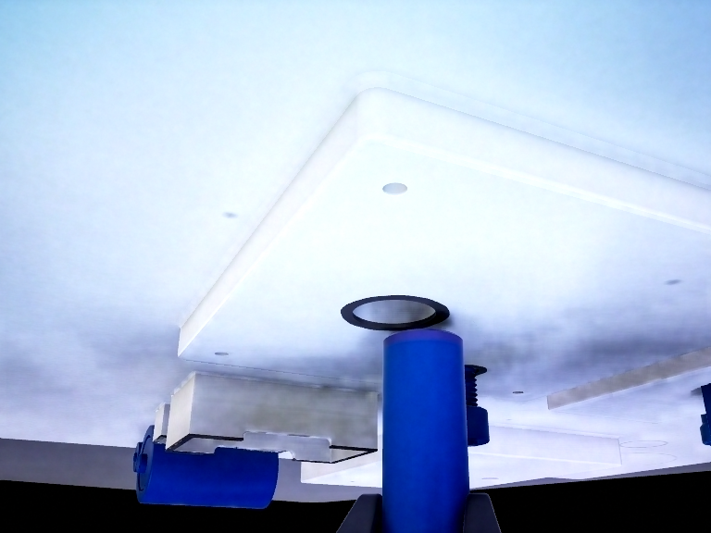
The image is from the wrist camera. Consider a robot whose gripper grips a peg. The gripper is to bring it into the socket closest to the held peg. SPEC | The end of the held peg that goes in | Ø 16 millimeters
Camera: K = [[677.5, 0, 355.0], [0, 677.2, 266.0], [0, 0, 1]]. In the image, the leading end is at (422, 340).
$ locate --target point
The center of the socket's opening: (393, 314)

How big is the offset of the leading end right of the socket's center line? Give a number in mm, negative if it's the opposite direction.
+6
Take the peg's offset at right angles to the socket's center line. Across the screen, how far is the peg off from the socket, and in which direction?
6 mm to the right
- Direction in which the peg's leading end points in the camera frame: [0.01, -0.92, 0.40]
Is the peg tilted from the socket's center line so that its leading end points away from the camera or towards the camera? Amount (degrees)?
0°
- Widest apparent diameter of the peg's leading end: 80 px
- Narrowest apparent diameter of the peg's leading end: 24 px
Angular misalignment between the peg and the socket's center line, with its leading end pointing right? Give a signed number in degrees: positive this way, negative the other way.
0
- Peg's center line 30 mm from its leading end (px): (427, 497)
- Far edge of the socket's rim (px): (394, 327)
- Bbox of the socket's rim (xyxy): [352, 299, 435, 327]
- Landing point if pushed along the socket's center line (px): (421, 314)
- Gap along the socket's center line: 6 mm
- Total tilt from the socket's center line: 0°
